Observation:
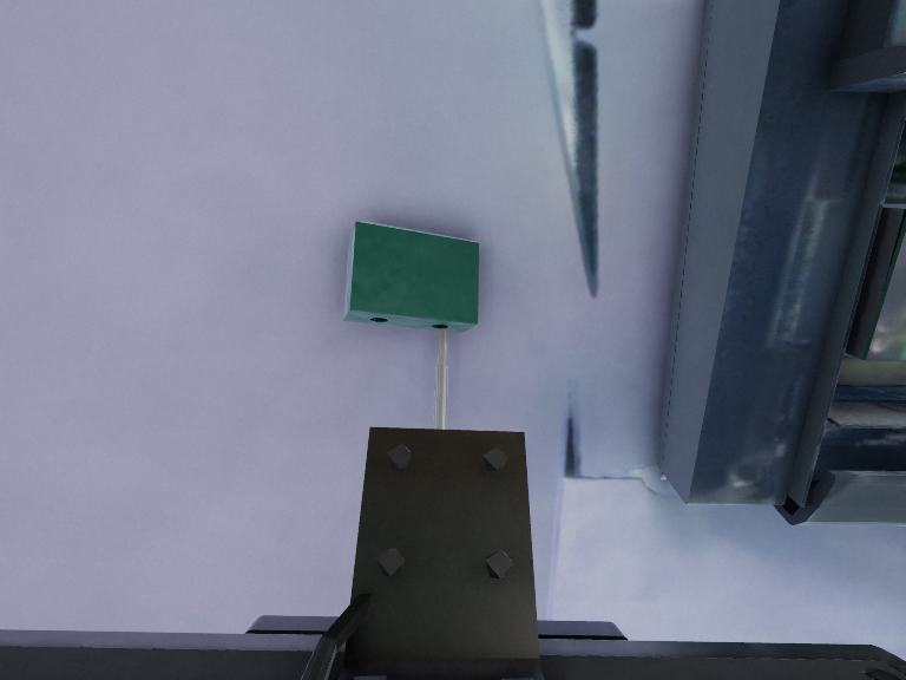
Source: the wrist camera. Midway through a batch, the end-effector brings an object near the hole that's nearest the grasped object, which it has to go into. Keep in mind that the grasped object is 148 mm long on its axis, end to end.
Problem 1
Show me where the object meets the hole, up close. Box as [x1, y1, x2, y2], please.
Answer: [370, 290, 490, 410]
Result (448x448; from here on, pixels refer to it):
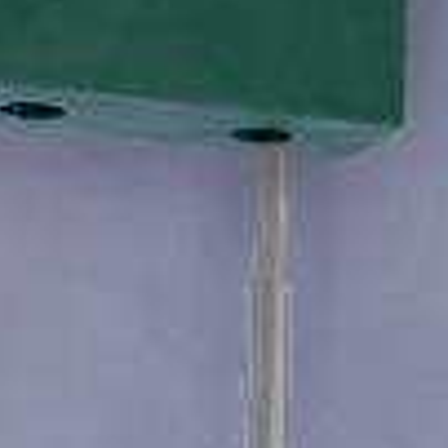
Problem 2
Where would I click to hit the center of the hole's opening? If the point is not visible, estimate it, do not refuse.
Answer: (261, 135)
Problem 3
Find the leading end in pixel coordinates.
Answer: (273, 149)
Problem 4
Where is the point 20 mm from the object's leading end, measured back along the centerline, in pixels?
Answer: (267, 327)
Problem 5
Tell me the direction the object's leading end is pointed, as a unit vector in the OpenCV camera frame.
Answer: [0.02, -0.91, 0.42]
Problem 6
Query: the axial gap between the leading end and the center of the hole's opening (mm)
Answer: 1.0
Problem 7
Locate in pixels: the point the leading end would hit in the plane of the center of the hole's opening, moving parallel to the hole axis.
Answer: (273, 140)
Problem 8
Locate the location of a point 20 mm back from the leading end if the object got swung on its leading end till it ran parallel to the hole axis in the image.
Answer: (268, 338)
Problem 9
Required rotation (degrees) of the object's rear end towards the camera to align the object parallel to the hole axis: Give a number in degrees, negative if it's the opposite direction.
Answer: -13
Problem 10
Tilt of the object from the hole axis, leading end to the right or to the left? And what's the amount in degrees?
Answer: 0 degrees
